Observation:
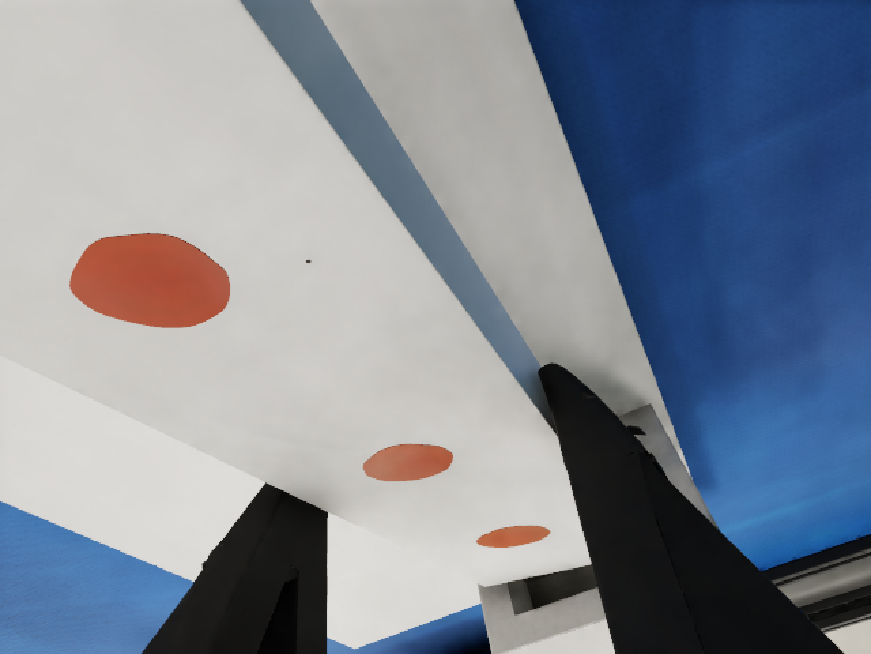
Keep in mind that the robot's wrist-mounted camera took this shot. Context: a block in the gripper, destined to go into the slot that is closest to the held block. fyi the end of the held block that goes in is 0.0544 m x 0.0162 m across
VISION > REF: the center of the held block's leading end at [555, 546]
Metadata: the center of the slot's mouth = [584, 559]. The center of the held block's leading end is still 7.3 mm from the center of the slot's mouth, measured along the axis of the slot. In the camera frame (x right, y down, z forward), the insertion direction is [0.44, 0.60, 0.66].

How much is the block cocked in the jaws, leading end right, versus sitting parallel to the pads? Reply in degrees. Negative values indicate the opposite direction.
-1
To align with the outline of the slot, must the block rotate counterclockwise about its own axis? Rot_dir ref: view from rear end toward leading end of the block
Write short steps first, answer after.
Across its leading end, its midline runs from [482, 562] to [635, 528]
Matched to the slot, that would run from [484, 573] to [631, 518]
So it's rolled about 7° clockwise
So: yes
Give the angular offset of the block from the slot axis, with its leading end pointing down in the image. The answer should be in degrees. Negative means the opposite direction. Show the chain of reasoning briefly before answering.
Leading end at [555, 546]
50 mm back along its center line: [507, 505]
If it were straight, that would be at [502, 484]
The difference has a component of 21.5 px down in the image
At about 3.36 px/mm, that's 21.5 / 3.36 = 6.4 mm
Its rear end leans asin(6.4 / 50) = 7° that way, so its leading end points up in the image
So: -7
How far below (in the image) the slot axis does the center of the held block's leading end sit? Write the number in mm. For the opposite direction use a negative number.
-3.3
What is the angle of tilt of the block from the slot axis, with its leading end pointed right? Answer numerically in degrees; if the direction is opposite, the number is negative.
-1
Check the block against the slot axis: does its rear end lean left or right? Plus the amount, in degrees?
right, 1°
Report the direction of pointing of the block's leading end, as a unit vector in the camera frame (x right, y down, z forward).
[0.43, 0.51, 0.75]
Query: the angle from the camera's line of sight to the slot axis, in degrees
23°
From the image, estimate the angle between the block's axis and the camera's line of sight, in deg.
19°
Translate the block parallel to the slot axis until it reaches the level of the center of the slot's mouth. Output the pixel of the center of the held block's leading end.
[562, 553]
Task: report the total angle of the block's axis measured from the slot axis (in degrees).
7°
